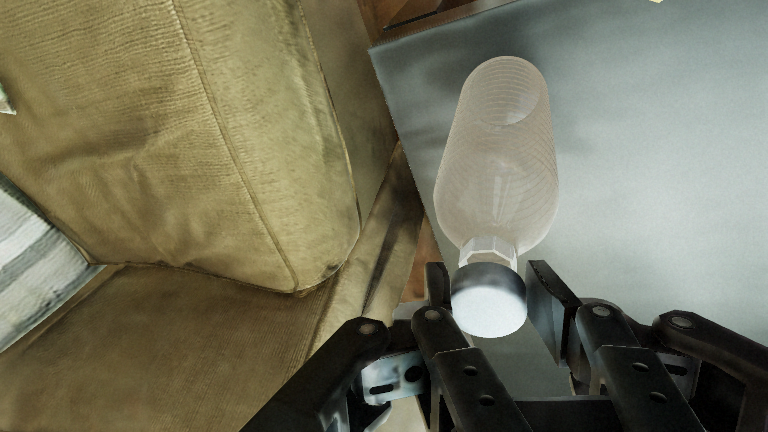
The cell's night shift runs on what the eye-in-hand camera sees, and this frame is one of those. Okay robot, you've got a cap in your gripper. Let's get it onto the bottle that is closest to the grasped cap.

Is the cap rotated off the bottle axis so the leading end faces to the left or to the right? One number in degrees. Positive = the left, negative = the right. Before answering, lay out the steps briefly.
Leading end at (486, 288)
10 mm back along its center line: (485, 307)
If it were straight, that would be at (484, 308)
The difference has a component of 0.4 px to the right
At about 2.72 px/mm, that's 0.4 / 2.72 = 0.1 mm
Its rear end leans asin(0.1 / 10) = 1° that way, so its leading end points to the left
Final answer: 1
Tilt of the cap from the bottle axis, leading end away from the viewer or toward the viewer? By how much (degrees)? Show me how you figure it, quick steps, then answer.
Leading end at (486, 288)
10 mm back along its center line: (485, 307)
If it were straight, that would be at (484, 308)
The difference has a component of 0.3 px toward the viewer
At about 1.76 px/mm, that's 0.3 / 1.76 = 0.2 mm
Its rear end leans asin(0.2 / 10) = 1° that way, so its leading end points away from the viewer
Final answer: Away, 1°
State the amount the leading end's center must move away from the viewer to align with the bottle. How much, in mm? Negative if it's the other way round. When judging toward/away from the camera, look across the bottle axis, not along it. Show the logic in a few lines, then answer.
Leading end at (486, 288), bottle at (487, 270)
Gap along the axis ≈ 13.4 mm
Pushed straight on, it lands at (488, 265)
Its miss has a component of 4.9 px toward the viewer
Scale that way ≈ 1.71 px/mm
Offset = 4.9 / 1.71 = 2.9 mm
Final answer: 2.9
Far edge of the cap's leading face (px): (484, 314)
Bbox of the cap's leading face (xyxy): [448, 260, 526, 314]
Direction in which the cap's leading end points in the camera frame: [0.22, -0.59, 0.78]
